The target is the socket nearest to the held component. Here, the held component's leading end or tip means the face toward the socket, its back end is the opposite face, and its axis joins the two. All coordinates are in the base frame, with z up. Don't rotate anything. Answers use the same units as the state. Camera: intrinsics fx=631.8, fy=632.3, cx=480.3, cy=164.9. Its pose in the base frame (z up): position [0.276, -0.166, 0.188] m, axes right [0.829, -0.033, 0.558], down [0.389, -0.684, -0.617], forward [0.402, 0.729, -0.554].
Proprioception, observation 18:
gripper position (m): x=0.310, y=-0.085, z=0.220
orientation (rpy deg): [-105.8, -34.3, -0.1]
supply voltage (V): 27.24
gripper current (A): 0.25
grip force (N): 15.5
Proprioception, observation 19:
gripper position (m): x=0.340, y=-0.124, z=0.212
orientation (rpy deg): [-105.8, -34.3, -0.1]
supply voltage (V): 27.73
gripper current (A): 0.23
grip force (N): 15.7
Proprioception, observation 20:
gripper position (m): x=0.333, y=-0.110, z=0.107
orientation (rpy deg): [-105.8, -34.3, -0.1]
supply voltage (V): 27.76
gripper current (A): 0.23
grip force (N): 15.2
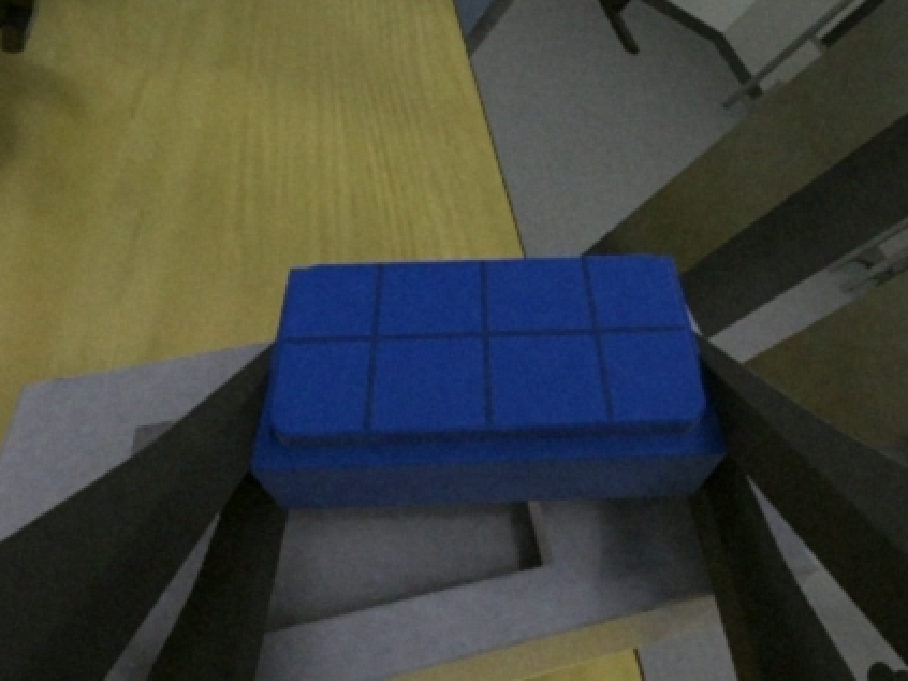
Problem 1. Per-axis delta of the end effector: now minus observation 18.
x=0.023, y=-0.025, z=-0.113

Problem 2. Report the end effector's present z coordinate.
0.107 m

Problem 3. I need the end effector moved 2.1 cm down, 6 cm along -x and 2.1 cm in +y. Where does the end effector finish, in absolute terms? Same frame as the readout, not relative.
x=0.273, y=-0.089, z=0.086
